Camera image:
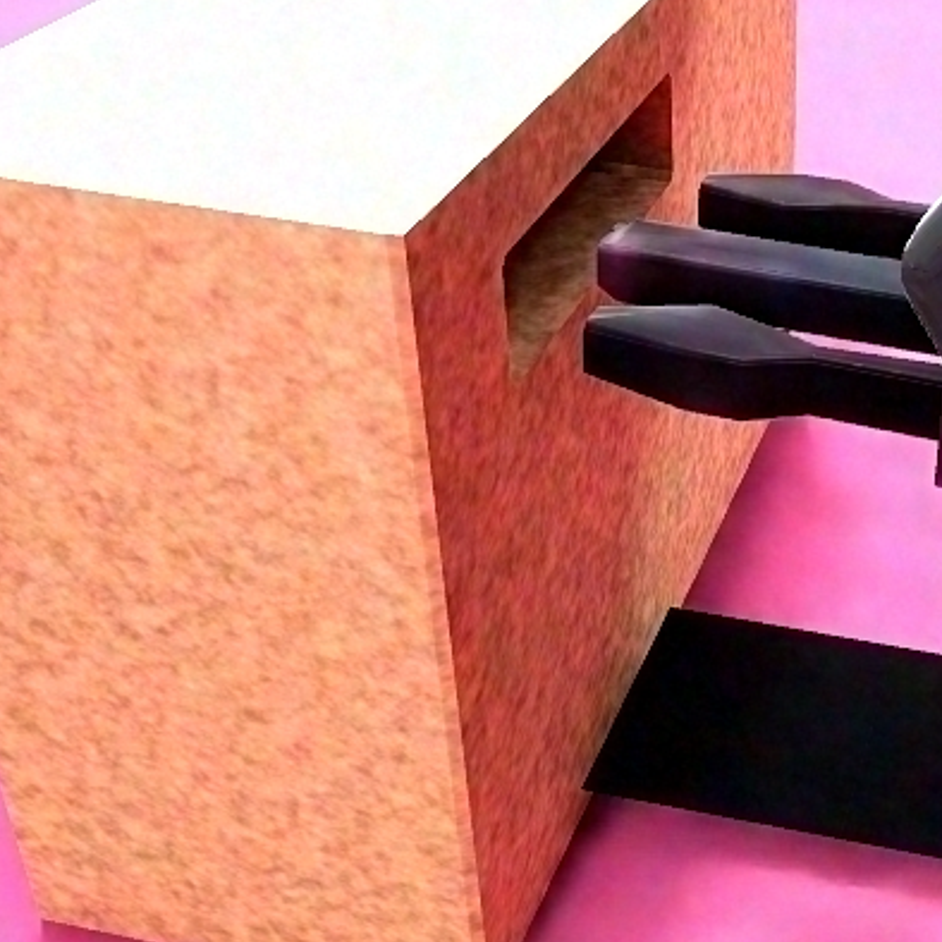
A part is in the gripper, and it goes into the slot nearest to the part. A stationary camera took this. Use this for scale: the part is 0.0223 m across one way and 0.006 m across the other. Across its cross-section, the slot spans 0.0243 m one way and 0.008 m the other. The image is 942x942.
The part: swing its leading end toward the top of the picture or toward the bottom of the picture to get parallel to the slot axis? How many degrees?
down, 1°
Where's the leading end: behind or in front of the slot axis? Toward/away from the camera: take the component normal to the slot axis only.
in front
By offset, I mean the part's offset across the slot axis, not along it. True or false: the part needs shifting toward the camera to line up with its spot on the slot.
False
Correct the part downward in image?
No
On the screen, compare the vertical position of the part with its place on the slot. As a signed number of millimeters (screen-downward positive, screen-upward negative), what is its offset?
+2.3 mm
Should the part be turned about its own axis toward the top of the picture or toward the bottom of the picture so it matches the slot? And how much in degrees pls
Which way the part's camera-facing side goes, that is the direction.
down, 3°
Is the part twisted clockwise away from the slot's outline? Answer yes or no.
Yes
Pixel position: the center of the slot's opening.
[600, 213]
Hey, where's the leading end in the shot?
[607, 256]
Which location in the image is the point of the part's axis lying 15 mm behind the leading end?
[879, 301]
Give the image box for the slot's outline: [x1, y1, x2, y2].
[501, 69, 673, 391]
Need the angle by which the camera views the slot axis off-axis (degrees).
70°
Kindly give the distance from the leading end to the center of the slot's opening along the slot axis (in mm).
2.9 mm
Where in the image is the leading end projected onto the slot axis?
[648, 220]
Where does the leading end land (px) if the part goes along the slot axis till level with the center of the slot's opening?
[555, 248]
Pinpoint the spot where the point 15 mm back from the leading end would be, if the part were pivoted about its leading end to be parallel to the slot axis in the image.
[880, 296]
